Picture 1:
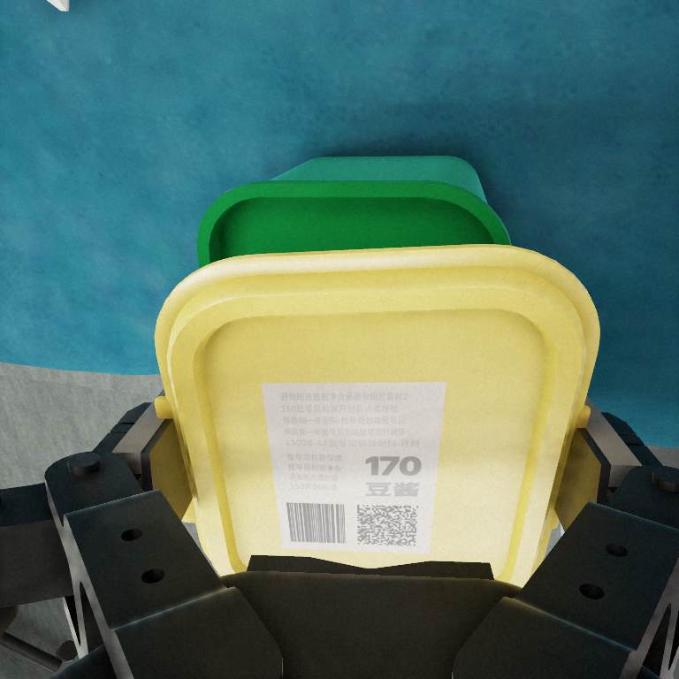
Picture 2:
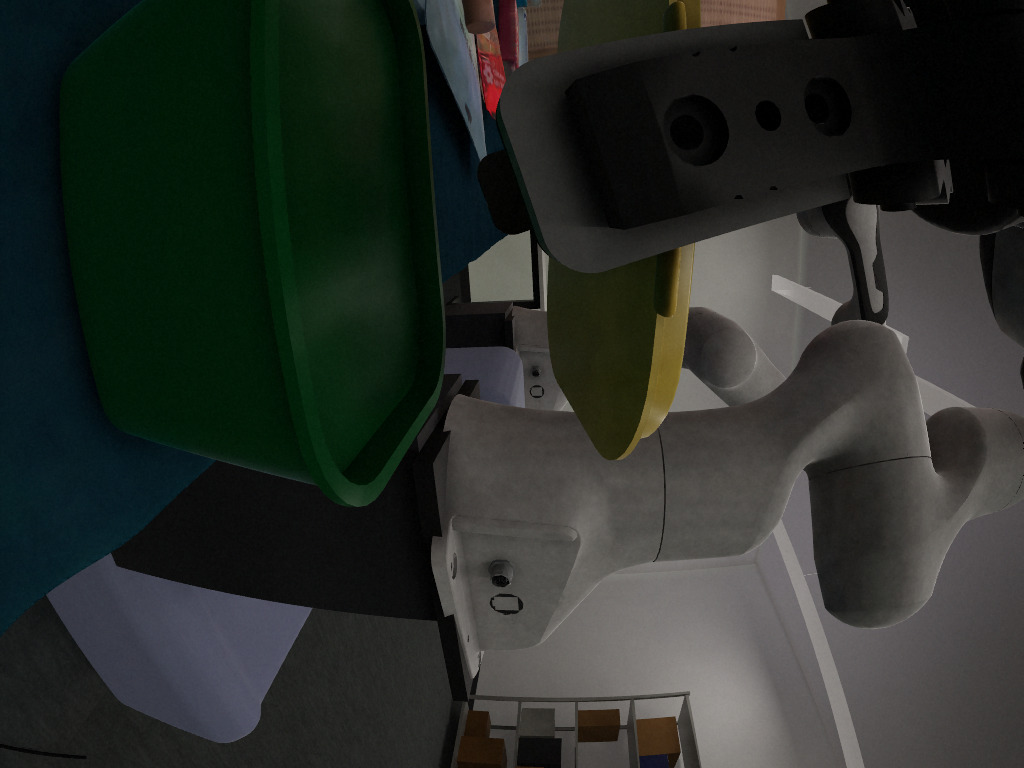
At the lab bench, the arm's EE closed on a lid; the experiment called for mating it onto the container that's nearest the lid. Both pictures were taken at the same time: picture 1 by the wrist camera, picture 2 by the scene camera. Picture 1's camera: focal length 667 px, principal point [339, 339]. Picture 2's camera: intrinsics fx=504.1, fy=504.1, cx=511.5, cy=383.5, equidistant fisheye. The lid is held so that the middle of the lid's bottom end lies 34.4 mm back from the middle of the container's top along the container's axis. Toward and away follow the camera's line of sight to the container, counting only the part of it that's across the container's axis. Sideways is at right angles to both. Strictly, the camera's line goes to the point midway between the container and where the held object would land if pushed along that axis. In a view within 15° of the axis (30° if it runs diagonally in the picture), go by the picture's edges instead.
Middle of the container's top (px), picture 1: [348, 365]
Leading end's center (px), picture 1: [368, 456]
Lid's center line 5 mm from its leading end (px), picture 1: [368, 476]
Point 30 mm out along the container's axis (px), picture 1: [318, 445]
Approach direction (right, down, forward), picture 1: [0.23, -0.53, 0.82]
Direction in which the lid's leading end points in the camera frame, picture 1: [0.05, -0.61, 0.79]
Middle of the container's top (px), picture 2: [384, 186]
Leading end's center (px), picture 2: [587, 158]
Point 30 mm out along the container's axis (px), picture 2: [565, 171]
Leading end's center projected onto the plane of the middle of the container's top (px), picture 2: [402, 172]
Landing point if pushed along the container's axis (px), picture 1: [395, 360]
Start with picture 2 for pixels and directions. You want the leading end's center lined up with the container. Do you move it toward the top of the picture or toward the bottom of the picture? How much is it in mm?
Down, 2.2 mm
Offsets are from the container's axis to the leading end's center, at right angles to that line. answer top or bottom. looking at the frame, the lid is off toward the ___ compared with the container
top
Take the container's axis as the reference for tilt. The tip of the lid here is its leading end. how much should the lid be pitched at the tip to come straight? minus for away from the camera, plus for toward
-10°
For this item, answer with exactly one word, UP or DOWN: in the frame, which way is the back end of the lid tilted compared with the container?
DOWN
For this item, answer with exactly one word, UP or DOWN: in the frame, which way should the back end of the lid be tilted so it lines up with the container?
UP
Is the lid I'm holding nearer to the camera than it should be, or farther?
It's farther than it should be.
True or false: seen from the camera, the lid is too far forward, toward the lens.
False
